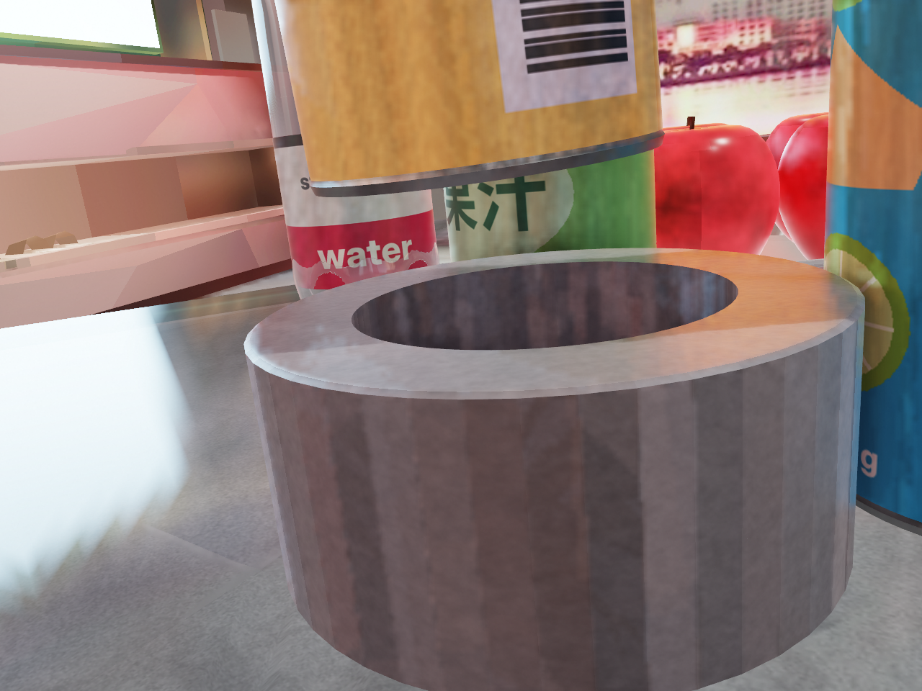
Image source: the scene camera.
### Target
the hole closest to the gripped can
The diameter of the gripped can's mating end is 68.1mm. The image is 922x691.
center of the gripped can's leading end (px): x=485, y=166
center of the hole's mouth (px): x=538, y=296
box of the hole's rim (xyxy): [352, 261, 738, 350]
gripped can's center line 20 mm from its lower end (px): x=471, y=59
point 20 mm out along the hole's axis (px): x=531, y=190
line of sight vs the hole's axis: 78°
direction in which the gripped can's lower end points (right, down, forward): [0.14, 0.95, 0.29]
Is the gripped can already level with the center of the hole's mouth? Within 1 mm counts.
no
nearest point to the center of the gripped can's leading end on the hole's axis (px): x=529, y=164
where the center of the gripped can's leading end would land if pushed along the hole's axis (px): x=496, y=290
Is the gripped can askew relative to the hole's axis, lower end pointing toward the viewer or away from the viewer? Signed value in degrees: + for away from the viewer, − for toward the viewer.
2
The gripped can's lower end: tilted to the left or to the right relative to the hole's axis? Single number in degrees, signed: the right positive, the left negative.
3
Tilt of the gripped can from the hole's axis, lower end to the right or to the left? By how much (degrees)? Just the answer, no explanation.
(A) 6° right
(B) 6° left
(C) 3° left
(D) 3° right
D
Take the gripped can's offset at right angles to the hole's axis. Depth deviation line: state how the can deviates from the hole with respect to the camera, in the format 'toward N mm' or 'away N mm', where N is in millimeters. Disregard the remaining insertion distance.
away 9.1 mm
